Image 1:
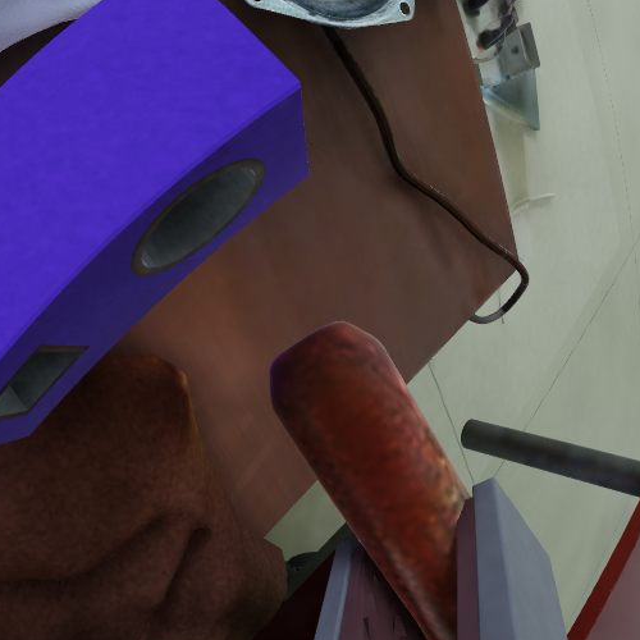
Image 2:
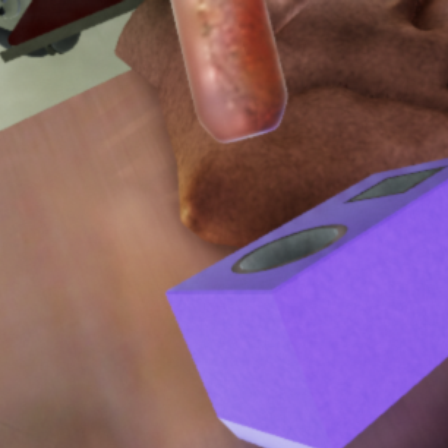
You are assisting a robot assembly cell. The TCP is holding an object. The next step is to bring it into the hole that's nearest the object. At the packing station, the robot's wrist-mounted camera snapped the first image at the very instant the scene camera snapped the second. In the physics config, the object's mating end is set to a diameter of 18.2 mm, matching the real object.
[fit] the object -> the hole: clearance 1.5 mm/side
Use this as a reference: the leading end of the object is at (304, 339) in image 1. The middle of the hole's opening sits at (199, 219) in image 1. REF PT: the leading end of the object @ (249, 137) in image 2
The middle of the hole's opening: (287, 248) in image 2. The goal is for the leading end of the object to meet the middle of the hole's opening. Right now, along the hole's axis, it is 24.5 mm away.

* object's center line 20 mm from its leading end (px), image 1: (375, 458)
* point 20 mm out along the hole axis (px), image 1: (282, 318)
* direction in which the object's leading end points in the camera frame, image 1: [-0.50, -0.85, -0.16]
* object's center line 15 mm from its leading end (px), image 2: (231, 62)
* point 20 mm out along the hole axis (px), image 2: (253, 158)
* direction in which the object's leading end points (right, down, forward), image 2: [0.24, 0.96, 0.10]
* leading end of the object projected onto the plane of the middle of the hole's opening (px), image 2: (291, 248)
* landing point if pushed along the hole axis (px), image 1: (199, 214)
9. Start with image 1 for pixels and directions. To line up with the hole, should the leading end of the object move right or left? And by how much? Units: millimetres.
0 mm
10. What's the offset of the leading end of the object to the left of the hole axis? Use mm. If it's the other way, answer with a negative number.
0
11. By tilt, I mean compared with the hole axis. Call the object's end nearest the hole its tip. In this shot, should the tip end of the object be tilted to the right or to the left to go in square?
It should be tilted to the left.
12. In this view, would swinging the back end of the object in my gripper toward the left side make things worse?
Yes
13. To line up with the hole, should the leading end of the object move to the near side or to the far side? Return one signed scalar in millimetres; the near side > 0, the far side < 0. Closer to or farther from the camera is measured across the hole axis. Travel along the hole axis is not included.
-2
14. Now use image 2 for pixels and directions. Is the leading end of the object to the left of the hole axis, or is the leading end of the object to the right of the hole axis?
right
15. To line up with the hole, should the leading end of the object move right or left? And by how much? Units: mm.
1 mm left
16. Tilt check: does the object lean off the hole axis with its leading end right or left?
left
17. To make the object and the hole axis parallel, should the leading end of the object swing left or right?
right
